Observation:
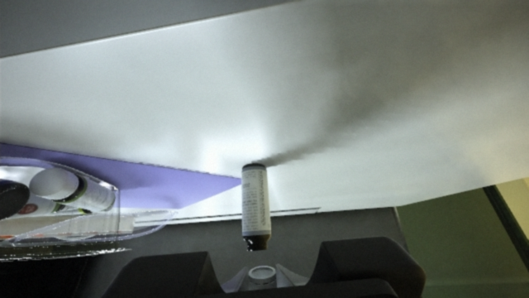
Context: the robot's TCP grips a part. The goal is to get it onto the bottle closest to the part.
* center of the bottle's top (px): (257, 249)
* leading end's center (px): (262, 271)
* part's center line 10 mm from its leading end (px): (263, 286)
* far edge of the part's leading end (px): (261, 265)
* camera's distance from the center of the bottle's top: 16.9 cm
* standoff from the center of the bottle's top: 15 mm
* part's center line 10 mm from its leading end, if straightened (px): (263, 288)
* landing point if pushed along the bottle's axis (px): (261, 249)
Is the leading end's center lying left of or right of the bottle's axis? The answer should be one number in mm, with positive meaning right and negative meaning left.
3
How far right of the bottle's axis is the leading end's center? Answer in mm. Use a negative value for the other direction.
3
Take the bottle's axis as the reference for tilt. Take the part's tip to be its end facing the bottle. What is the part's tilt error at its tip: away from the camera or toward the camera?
The tip is off by 13° toward the camera.
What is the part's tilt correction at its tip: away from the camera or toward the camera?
The tip needs 13° away from the camera.
